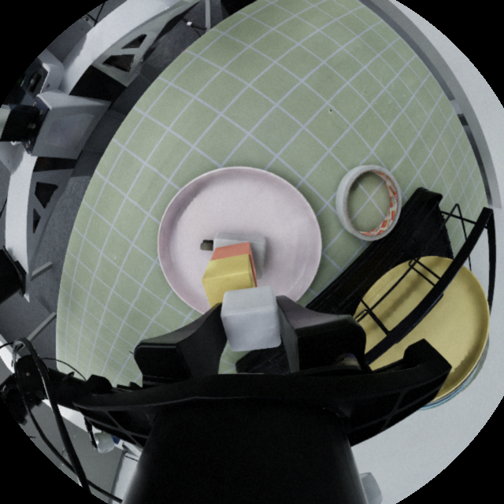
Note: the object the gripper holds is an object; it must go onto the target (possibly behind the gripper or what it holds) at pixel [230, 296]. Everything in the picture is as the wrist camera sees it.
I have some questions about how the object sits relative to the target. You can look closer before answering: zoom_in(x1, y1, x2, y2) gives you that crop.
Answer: zoom_in(180, 220, 360, 400)
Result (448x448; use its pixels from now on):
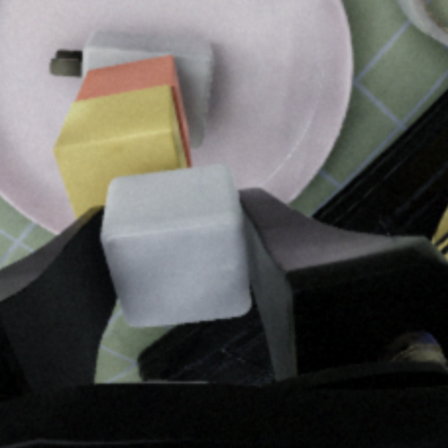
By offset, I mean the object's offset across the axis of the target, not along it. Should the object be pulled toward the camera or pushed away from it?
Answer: pulled
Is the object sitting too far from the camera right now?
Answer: Yes
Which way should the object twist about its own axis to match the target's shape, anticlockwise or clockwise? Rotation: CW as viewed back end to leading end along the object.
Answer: anticlockwise
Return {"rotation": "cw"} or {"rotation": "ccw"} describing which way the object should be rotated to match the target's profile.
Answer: {"rotation": "ccw"}
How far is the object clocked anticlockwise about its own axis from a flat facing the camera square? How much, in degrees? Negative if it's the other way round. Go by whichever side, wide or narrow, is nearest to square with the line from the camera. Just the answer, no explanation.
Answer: 5.6
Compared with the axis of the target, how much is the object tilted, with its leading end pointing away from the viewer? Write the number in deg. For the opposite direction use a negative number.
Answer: -0.7
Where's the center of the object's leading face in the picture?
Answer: [177, 217]
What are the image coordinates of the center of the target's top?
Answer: [124, 191]
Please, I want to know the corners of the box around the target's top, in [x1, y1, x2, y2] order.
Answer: [50, 128, 194, 245]
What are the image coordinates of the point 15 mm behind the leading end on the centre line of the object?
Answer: [179, 251]
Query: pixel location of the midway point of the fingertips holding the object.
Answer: [178, 232]
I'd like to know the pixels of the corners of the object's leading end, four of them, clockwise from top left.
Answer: [109, 174], [229, 159], [238, 253], [132, 265]
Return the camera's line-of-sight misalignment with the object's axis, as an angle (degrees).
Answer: 36.8
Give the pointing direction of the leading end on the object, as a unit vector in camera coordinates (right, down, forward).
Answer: [-0.03, -0.36, 0.93]
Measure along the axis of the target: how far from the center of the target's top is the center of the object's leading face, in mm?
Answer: 4.0 mm
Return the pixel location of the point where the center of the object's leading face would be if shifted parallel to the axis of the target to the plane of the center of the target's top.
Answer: [177, 209]
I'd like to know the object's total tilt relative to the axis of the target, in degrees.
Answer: 0.7
